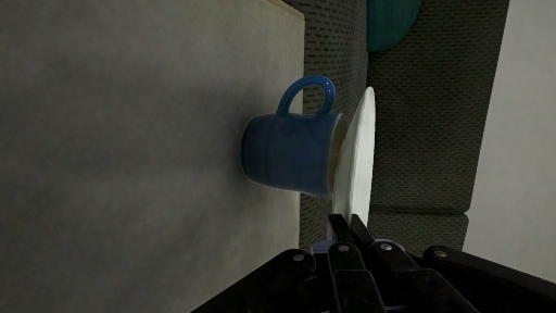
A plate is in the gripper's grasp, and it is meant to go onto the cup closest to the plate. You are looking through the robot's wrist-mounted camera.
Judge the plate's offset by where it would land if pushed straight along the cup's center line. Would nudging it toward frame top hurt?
No
